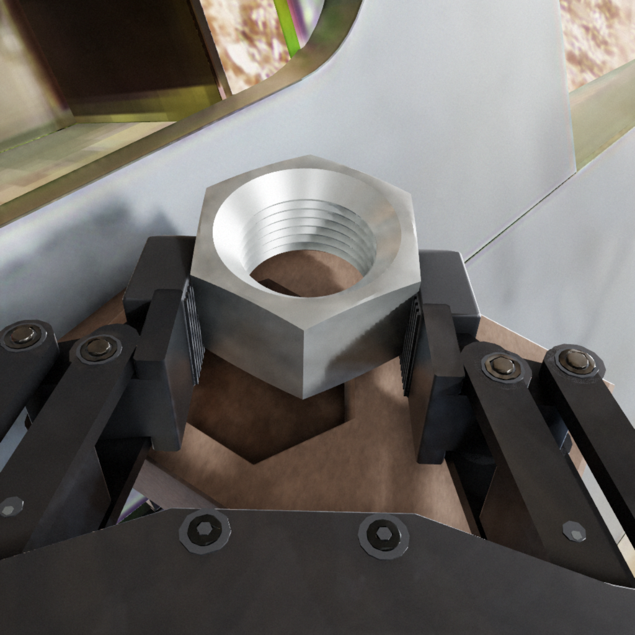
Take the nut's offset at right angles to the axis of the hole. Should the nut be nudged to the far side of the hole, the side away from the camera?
No
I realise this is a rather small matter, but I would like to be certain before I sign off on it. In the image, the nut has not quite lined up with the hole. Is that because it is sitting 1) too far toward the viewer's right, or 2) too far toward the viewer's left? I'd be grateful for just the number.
1
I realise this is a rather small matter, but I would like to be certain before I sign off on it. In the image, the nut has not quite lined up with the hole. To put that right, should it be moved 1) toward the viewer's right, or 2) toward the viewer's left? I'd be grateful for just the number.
2
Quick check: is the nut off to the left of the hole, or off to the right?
It's off to the right.
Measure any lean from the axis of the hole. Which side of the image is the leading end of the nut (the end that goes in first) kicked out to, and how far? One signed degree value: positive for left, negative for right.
-6°
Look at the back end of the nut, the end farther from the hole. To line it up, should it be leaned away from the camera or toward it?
Toward it
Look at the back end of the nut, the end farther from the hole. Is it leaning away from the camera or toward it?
Away
